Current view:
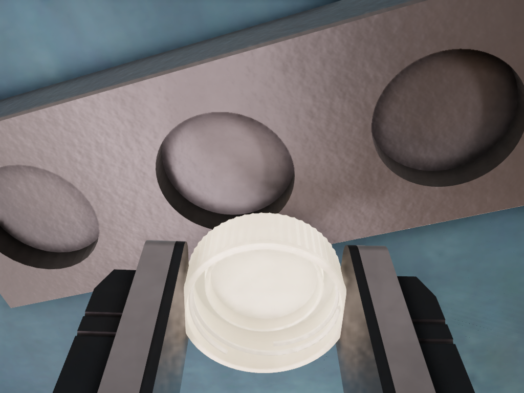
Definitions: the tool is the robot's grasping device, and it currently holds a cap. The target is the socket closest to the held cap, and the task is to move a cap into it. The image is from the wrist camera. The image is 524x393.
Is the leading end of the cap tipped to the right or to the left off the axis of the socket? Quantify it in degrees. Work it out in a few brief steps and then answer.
Leading end at (264, 274)
10 mm back along its center line: (264, 310)
If it were straight, that would be at (260, 312)
The difference has a component of 3.1 px to the right
At about 5.67 px/mm, that's 3.1 / 5.67 = 0.5 mm
Its back end leans asin(0.5 / 10) = 3° that way, so its leading end points to the left
Answer: 3 degrees left

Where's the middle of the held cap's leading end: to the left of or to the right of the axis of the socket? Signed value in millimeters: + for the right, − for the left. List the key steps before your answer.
Leading end at (264, 274), socket at (224, 175)
Gap along the axis ≈ 21.8 mm
Pushed straight in, it lands at (269, 209)
Its miss has a component of 49.4 px to the right
Scale that way ≈ 4.56 px/mm
Offset = 49.4 / 4.56 = 10.8 mm
Answer: 10.8

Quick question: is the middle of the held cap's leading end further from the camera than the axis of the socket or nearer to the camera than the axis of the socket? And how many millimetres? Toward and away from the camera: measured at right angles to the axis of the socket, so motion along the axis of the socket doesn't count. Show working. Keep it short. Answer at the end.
Leading end at (264, 274), socket at (224, 175)
Gap along the axis ≈ 21.8 mm
Pushed straight in, it lands at (269, 209)
Its miss has a component of 26.6 px further from the camera
Scale that way ≈ 3.79 px/mm
Offset = 26.6 / 3.79 = 7.0 mm
Answer: 7.0 mm further

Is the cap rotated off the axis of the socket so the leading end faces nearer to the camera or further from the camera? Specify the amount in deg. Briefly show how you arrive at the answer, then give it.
Leading end at (264, 274)
10 mm back along its center line: (264, 310)
If it were straight, that would be at (260, 312)
The difference has a component of 2.7 px nearer to the camera
At about 4.08 px/mm, that's 2.7 / 4.08 = 0.7 mm
Its back end leans asin(0.7 / 10) = 4° that way, so its leading end points further from the camera
Answer: 4 degrees further

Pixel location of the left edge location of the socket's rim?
(155, 165)

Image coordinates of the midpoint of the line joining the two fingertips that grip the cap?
(264, 307)

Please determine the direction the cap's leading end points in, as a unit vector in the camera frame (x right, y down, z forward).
[0.00, -0.51, 0.86]

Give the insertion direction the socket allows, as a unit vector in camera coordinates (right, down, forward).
[0.06, -0.55, 0.83]

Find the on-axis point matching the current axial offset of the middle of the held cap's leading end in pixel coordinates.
(211, 237)
